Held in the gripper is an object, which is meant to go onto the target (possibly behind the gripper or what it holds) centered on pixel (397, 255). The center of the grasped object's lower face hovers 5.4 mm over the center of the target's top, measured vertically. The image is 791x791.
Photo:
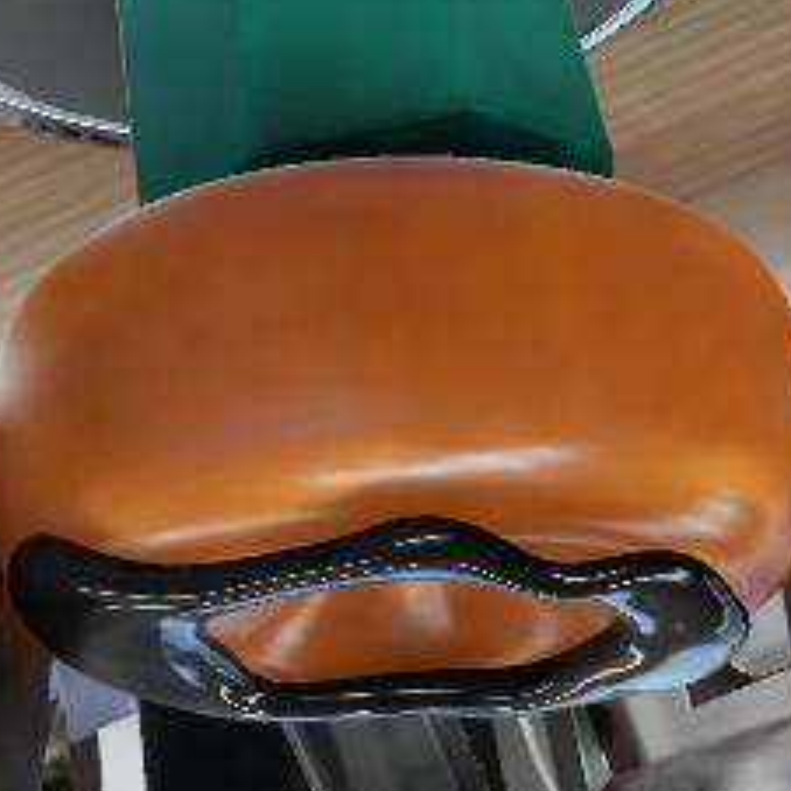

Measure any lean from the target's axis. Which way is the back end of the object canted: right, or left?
It's canted left.
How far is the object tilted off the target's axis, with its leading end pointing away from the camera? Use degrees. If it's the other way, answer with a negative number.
-1
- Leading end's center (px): (405, 314)
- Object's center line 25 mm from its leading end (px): (416, 622)
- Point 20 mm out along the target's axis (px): (441, 480)
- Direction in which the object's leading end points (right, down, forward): [-0.10, -0.84, 0.53]
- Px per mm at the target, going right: 12.3
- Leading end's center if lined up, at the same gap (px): (408, 312)
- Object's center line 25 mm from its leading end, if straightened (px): (464, 613)
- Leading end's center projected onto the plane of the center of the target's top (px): (394, 257)
